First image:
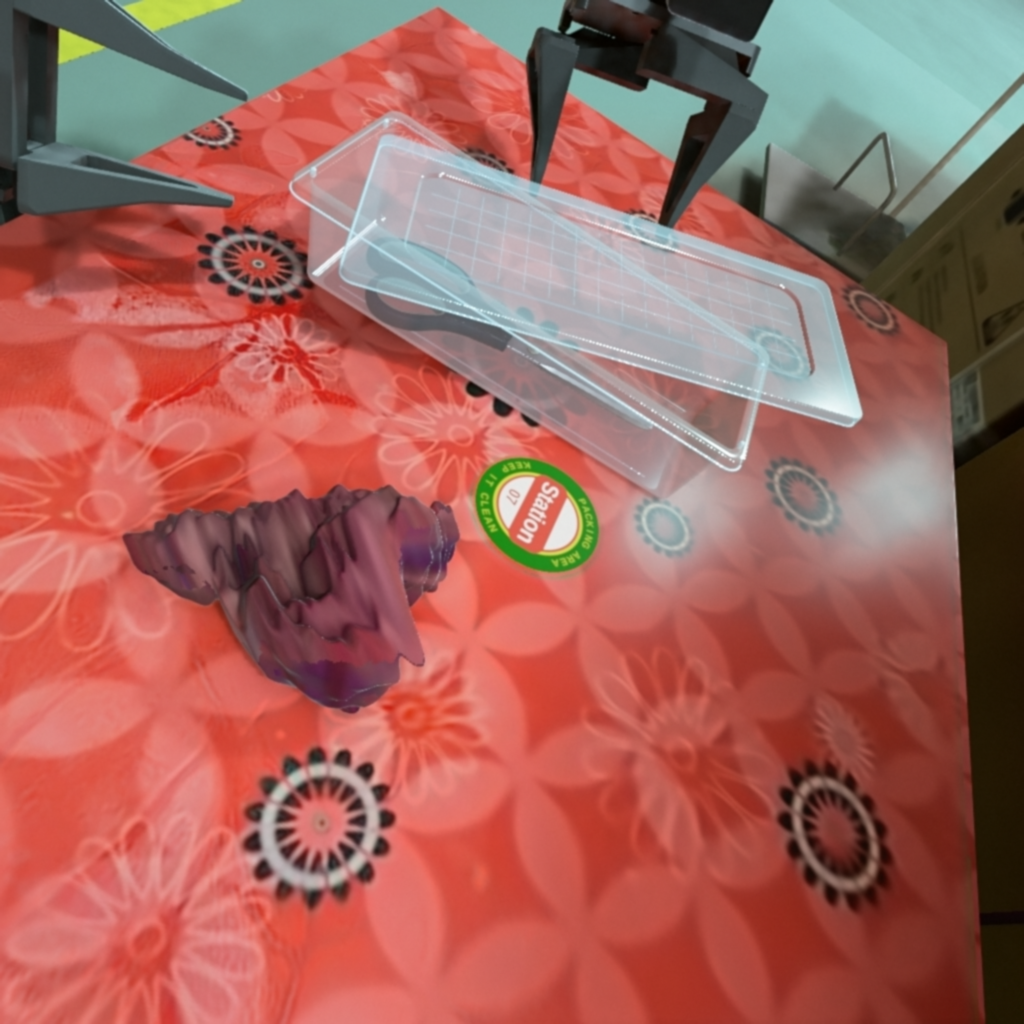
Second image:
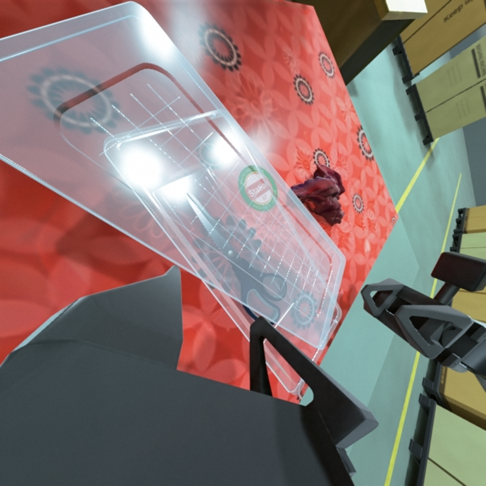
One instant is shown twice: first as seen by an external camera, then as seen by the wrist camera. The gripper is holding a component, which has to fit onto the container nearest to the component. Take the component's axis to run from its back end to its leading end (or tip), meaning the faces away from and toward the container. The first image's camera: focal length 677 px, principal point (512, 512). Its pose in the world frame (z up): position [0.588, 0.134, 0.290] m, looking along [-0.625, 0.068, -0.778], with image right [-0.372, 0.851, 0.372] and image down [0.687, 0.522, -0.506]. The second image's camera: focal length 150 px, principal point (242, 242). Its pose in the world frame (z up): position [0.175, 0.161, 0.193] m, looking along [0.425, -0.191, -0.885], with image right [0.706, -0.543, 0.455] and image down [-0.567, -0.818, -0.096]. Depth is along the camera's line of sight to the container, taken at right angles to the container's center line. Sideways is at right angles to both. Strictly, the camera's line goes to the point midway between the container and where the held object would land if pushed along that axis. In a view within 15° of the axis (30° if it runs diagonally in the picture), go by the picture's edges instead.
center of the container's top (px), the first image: (557, 275)
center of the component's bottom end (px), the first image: (617, 285)
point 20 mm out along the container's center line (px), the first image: (572, 246)
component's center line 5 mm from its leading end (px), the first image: (621, 278)
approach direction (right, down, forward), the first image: [-0.37, 0.51, 0.78]
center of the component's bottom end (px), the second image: (252, 226)
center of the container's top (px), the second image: (262, 255)
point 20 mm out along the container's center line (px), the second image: (274, 255)
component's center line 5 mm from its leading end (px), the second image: (255, 225)
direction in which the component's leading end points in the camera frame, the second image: [-0.53, 0.08, 0.84]
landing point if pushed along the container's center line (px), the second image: (244, 229)
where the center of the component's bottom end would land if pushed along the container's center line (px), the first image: (605, 305)

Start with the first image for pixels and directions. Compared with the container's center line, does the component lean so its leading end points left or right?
right

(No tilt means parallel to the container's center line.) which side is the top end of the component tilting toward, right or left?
left

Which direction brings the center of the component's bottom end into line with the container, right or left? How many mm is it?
left, 32 mm

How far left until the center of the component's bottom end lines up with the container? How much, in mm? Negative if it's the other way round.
32

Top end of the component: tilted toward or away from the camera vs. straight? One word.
toward

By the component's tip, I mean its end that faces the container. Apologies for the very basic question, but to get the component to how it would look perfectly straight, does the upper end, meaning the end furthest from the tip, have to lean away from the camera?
Yes

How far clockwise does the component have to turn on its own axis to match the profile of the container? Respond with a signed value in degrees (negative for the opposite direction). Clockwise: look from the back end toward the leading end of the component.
20

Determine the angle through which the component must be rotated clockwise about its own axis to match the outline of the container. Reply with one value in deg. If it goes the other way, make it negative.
20

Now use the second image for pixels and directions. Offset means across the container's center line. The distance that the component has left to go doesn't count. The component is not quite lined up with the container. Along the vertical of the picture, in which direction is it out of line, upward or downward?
Upward

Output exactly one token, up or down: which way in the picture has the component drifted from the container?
up
